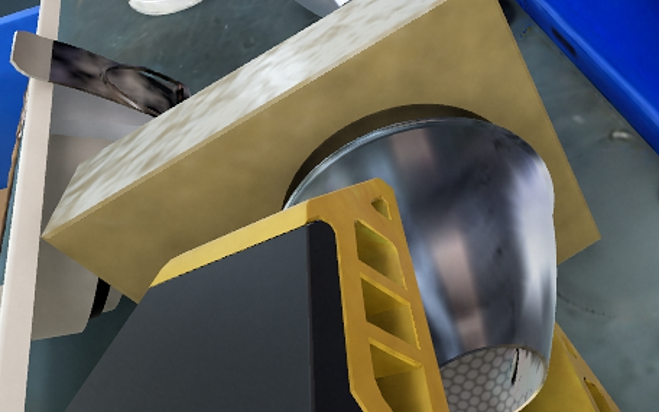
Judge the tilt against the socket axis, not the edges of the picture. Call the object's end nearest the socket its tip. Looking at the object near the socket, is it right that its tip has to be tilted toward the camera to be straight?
No
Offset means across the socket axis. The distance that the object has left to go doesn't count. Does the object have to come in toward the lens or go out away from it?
out
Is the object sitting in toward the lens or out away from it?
in
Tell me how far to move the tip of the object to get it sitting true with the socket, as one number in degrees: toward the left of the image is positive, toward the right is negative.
2°
